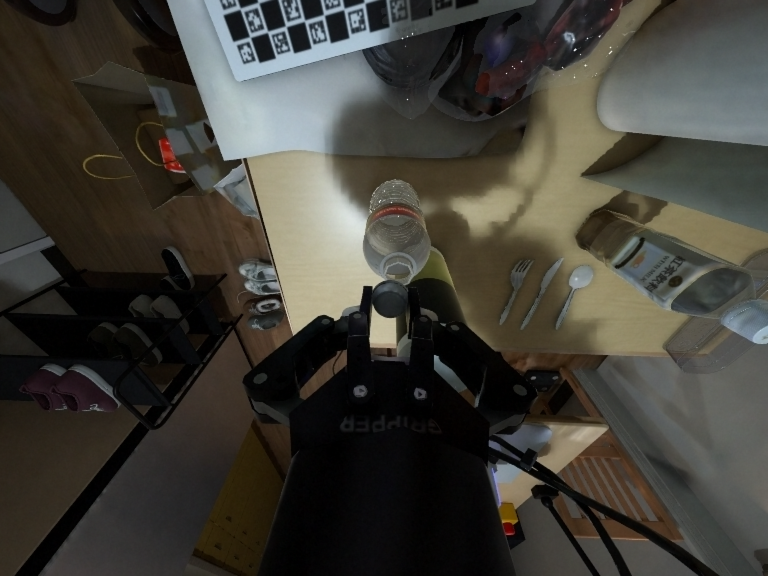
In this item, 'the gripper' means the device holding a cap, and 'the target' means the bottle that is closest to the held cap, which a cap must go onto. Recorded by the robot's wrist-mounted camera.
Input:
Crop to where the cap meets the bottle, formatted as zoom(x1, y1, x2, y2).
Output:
zoom(350, 220, 450, 320)
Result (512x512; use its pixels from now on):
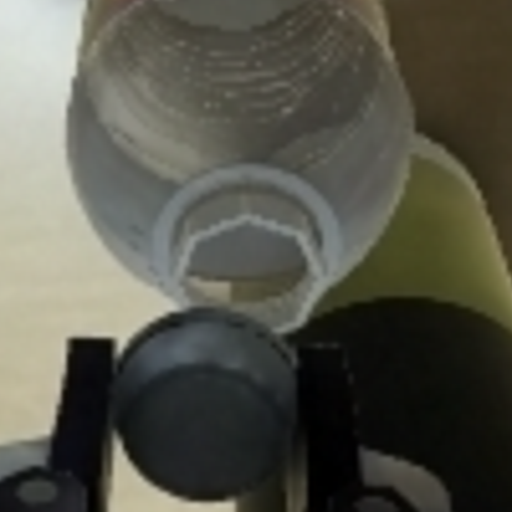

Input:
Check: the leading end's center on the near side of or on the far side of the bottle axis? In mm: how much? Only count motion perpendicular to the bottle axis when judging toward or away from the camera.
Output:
far side, 10.1 mm

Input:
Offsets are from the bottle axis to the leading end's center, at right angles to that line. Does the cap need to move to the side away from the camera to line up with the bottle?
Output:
No

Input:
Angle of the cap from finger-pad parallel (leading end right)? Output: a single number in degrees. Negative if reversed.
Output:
+0.2

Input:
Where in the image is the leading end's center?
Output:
(206, 392)

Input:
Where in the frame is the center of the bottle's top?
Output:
(247, 282)

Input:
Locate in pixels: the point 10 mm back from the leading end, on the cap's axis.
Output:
(206, 429)

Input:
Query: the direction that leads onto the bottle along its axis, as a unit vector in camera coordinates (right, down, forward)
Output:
[0.02, -0.58, 0.81]

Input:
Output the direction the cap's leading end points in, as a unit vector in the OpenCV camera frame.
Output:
[0.03, -0.51, 0.86]

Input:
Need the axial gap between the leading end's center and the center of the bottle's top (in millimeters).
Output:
15.4 mm

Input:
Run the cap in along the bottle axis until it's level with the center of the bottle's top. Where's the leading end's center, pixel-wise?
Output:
(207, 335)

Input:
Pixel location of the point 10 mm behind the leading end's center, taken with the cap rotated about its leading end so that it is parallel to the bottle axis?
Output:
(206, 433)
